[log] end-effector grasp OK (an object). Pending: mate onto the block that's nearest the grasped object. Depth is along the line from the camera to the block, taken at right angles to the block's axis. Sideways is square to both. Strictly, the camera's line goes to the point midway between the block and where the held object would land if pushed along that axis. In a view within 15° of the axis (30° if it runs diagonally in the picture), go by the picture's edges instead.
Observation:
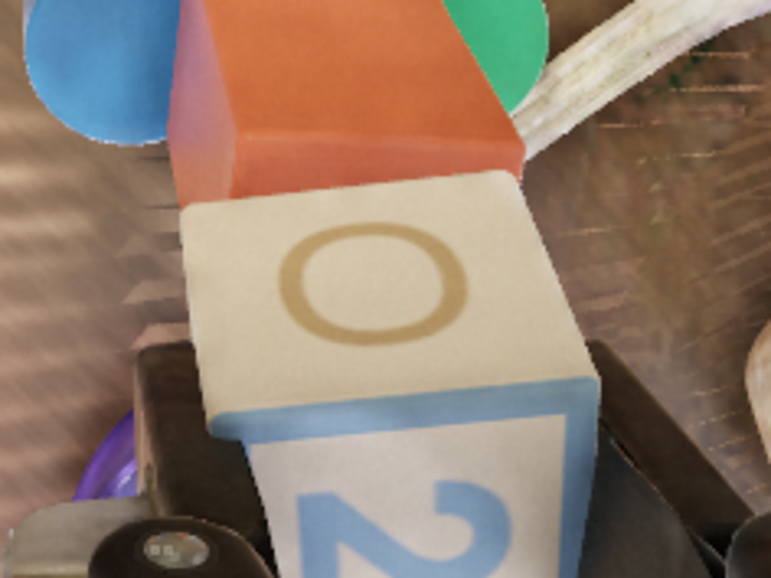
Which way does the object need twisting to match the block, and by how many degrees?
Clockwise, 11°

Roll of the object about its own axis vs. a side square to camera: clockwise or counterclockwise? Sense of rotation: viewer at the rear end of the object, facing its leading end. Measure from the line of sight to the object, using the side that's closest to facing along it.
clockwise

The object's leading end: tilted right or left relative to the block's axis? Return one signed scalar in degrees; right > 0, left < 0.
2

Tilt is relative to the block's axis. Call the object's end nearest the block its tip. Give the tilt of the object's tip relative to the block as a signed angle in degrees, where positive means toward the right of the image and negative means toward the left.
+2°

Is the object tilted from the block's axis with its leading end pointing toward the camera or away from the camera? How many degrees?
toward, 6°

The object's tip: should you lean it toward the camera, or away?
away

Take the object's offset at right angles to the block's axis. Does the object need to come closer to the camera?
No.

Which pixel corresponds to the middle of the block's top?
(364, 265)

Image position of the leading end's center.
(349, 311)

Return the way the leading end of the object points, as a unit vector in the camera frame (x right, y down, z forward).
[0.02, -0.56, 0.83]

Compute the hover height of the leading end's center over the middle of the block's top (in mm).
15 mm

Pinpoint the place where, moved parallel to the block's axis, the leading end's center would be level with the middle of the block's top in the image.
(325, 237)
